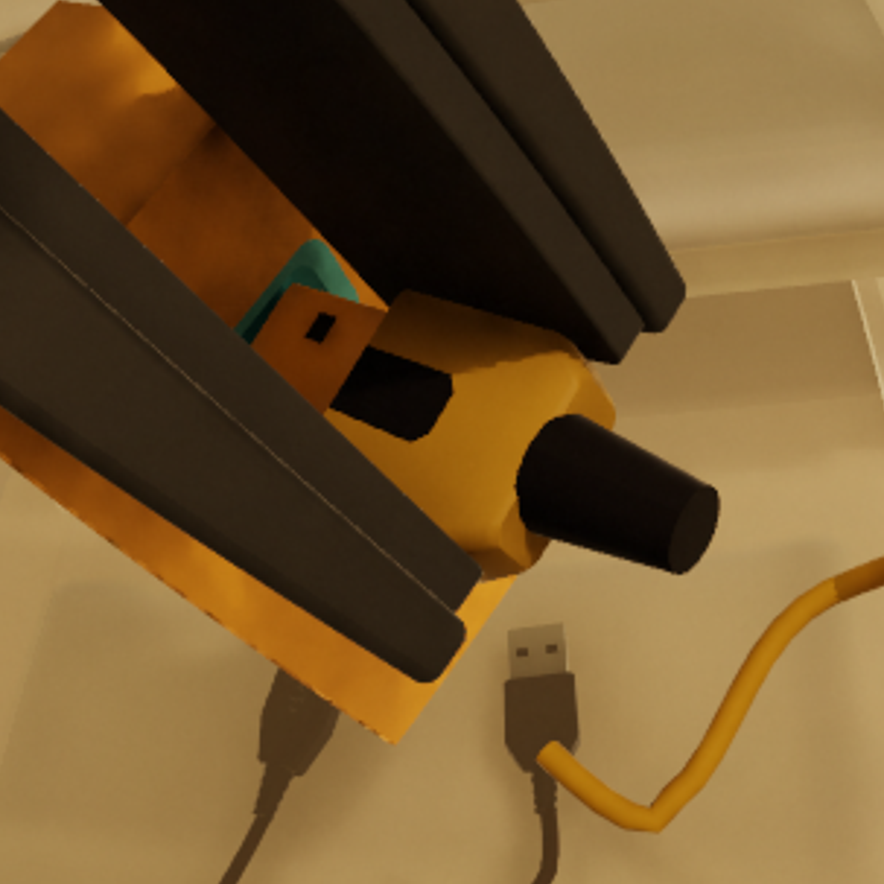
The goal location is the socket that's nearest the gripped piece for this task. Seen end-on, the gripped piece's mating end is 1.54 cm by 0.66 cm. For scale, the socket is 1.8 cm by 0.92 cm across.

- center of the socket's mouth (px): [263, 370]
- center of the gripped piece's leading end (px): [267, 357]
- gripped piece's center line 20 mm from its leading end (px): [448, 430]
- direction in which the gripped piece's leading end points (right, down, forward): [-0.60, -0.26, 0.75]
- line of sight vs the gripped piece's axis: 40 deg
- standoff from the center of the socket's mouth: 3 mm
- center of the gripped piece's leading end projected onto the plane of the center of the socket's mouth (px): [246, 346]

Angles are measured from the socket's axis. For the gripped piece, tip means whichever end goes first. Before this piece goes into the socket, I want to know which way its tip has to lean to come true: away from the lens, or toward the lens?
Toward the lens

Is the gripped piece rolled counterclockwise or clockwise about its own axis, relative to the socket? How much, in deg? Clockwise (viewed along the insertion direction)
counterclockwise, 7 deg

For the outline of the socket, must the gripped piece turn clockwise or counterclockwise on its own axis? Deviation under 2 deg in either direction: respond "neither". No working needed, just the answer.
clockwise

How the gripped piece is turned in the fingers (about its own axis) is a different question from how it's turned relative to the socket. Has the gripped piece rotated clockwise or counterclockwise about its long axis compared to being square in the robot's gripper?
counterclockwise

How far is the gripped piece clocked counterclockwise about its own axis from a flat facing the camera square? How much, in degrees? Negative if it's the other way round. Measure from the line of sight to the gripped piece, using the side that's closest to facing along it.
-14

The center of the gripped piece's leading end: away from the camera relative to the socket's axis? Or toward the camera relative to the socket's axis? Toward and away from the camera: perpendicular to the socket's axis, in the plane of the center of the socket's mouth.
toward

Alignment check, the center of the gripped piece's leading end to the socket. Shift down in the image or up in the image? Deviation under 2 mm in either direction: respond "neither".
neither

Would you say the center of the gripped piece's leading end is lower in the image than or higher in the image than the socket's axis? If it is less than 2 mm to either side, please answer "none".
none
